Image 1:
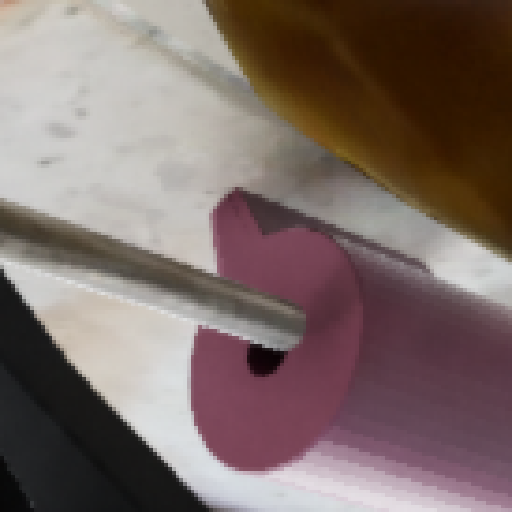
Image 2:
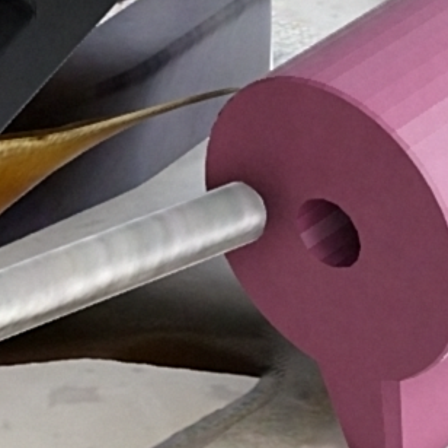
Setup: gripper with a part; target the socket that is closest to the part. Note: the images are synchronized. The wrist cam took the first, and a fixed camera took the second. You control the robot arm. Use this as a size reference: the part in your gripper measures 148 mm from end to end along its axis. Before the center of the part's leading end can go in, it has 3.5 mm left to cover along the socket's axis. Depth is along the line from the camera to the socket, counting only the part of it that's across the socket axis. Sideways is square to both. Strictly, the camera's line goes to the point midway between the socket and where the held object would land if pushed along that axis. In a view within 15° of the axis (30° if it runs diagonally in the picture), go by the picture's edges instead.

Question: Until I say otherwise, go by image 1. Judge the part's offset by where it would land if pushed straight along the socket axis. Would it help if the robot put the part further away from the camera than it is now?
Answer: Yes

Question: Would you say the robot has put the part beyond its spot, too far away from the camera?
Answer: No

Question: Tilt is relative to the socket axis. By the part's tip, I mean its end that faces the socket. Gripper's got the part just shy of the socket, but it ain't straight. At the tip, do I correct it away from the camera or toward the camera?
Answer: Toward

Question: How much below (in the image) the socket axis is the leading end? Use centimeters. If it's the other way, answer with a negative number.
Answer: -0.42

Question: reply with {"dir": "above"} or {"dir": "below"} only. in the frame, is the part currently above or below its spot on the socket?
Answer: {"dir": "above"}
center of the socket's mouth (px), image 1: (267, 347)
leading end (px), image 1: (291, 327)
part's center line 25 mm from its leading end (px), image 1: (181, 285)
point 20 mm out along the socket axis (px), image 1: (168, 314)
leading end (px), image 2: (252, 208)
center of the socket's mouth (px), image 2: (328, 233)
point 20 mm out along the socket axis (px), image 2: (220, 306)
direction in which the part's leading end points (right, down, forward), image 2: [0.77, -0.27, 0.57]
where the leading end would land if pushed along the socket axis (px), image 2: (270, 196)
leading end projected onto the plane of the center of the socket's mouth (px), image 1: (309, 333)
